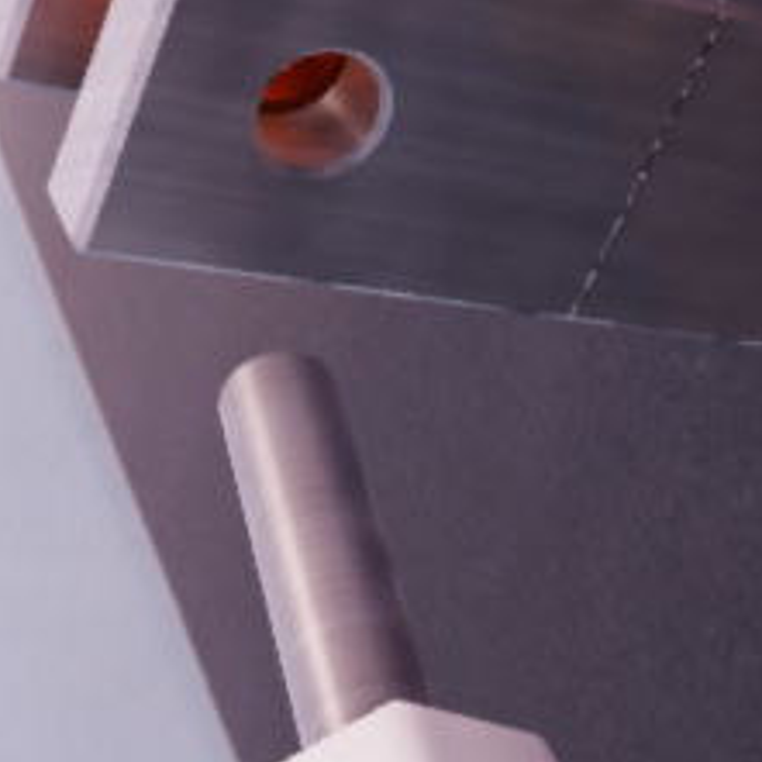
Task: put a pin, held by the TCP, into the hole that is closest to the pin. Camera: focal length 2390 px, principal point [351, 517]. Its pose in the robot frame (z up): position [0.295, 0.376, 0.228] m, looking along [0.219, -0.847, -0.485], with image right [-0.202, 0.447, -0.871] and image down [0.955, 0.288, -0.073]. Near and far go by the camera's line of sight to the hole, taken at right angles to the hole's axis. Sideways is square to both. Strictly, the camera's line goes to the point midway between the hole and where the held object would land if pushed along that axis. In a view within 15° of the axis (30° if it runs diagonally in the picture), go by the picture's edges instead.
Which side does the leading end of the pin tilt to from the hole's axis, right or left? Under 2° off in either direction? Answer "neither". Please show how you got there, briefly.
Leading end at [276, 388]
20 mm back along its center line: [354, 671]
If it were straight, that would be at [417, 663]
The difference has a component of 57.6 px left
At about 22.79 px/mm, that's 57.6 / 22.79 = 2.5 mm
Its back end leans asin(2.5 / 20) = 7° that way, so its leading end points right
=> Right
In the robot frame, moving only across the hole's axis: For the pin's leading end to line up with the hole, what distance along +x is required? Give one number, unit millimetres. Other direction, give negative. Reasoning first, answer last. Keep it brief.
Move right ≈ 8.6 mm, along [-0.65, 0.28, -0.71]
Move to the far side ≈ -8.3 mm, along [0.65, -0.28, -0.71]
x: 8.6 × -0.65 + -8.3 × 0.65 = -11.0 mm
=> -11.0
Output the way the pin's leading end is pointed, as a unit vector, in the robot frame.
[-0.43, -0.89, -0.14]
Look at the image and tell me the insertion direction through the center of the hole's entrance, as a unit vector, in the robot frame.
[-0.40, -0.92, 0.00]
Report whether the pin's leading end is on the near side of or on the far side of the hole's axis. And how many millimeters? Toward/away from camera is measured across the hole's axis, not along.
Far side, 8.3 mm
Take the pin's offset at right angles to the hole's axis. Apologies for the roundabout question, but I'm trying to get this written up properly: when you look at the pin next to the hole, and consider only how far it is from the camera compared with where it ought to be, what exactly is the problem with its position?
It's too far from the camera
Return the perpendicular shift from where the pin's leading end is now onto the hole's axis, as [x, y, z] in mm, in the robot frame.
[-11.0, 4.7, -0.2]
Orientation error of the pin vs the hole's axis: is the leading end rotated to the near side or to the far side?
Far side
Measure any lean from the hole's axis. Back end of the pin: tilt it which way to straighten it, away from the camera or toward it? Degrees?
Away from the camera, 4°
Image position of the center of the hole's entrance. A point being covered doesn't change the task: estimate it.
[321, 113]
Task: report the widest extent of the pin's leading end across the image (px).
120 px
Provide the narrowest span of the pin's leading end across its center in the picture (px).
92 px
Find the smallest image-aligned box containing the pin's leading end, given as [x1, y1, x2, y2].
[216, 339, 335, 435]
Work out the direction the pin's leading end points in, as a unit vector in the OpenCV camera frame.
[-0.19, -0.66, 0.73]
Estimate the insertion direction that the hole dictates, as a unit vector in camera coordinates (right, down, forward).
[-0.33, -0.64, 0.69]
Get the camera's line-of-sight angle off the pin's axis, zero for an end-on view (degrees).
40°
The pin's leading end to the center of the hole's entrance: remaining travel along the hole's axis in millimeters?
6.7 mm
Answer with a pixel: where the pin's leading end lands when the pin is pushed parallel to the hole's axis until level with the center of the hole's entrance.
[235, 309]
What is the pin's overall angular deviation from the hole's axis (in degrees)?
8°
